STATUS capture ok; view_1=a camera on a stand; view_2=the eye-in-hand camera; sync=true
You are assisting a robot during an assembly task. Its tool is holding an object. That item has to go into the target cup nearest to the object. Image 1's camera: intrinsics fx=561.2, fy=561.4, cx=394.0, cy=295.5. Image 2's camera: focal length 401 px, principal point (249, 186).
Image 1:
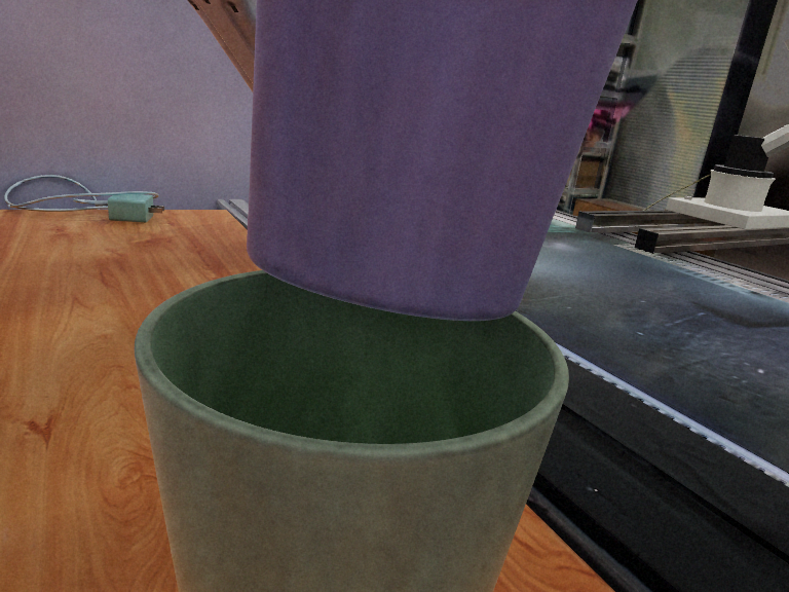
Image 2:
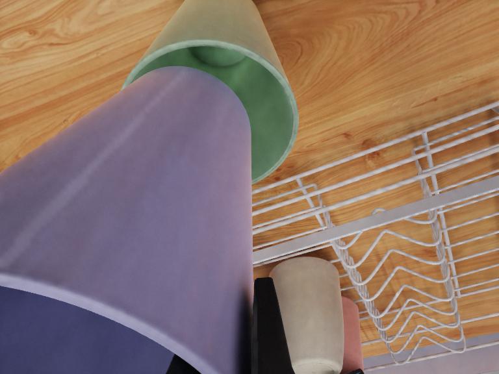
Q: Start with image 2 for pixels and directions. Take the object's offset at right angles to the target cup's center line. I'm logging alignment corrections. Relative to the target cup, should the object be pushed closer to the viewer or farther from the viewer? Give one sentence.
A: It should be pushed farther from the viewer.

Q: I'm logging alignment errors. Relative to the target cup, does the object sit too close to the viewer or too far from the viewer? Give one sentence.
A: It sits too close to the viewer.

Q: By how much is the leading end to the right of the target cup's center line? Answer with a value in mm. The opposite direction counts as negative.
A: -10.4

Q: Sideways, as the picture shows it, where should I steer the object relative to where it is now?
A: Further right

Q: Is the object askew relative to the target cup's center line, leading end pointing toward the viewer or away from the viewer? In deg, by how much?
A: Away, 5°

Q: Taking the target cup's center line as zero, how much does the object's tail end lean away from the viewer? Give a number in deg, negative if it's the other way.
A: -5

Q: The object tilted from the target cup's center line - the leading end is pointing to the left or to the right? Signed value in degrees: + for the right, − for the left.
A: 8

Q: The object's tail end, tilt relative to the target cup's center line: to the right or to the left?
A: Left
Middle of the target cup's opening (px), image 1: (359, 329)
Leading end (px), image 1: (382, 280)
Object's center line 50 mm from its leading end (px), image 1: (431, 48)
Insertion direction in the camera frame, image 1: [-0.10, 0.94, 0.34]
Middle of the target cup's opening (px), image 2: (208, 127)
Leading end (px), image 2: (186, 128)
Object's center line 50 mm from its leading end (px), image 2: (155, 191)
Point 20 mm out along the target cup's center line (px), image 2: (206, 152)
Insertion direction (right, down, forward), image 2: [-0.01, -0.67, 0.74]
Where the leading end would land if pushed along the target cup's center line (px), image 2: (188, 119)
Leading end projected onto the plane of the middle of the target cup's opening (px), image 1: (379, 313)

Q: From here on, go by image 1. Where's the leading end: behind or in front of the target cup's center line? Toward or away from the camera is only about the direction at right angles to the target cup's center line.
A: Behind

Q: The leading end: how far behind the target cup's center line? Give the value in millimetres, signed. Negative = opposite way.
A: 10.0
